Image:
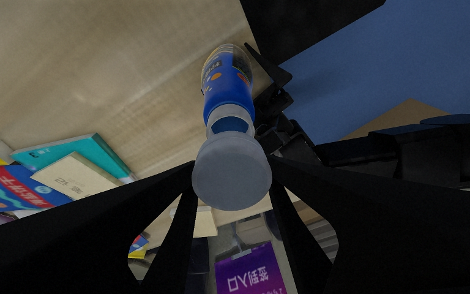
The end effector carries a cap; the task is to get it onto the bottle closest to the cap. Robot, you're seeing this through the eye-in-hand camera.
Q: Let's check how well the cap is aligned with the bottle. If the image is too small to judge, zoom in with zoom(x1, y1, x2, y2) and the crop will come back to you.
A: zoom(150, 60, 300, 210)
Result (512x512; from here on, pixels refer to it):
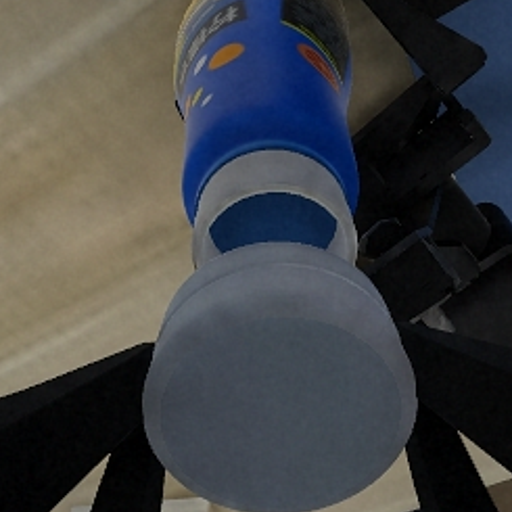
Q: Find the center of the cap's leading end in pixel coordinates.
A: (277, 348)
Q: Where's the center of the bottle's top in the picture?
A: (275, 257)
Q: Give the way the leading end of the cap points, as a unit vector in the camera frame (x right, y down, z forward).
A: [-0.05, -0.45, 0.89]
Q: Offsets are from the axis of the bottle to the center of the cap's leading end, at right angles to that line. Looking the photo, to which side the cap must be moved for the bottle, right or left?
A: Right
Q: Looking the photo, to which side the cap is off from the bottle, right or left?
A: Left
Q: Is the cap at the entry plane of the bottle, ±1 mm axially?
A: no
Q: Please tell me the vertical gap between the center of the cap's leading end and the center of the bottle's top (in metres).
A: 0.0241 m
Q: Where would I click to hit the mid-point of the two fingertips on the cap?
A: (279, 366)
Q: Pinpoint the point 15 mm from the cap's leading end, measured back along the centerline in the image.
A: (280, 400)
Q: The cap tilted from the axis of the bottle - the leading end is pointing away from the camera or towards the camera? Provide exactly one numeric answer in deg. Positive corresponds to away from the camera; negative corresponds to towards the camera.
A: 11
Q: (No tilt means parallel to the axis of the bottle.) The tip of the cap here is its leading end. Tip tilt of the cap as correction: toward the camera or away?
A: As correction, the tip should be tilted 11° toward the camera.
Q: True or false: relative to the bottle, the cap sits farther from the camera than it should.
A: True
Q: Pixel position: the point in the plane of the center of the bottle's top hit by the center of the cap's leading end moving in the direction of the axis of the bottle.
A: (272, 270)
